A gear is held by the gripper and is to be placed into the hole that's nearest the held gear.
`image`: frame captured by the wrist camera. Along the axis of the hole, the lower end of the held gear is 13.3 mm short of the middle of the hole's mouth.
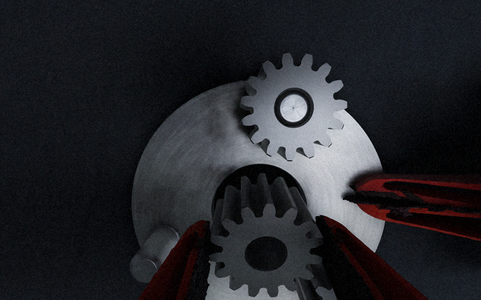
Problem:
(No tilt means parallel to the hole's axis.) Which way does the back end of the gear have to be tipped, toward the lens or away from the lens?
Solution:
Toward the lens

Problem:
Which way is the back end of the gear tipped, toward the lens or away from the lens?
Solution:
Away from the lens

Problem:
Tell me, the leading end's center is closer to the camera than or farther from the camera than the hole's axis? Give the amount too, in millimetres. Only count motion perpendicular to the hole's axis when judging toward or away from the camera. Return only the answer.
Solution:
4 mm closer
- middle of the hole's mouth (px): (259, 210)
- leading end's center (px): (259, 213)
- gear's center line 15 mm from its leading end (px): (263, 234)
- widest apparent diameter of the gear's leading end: 90 px
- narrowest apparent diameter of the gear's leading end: 77 px
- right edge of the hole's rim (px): (305, 201)
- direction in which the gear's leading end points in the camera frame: [0.00, -0.29, 0.96]
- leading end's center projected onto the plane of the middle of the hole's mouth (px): (257, 203)
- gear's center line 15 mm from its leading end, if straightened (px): (263, 229)
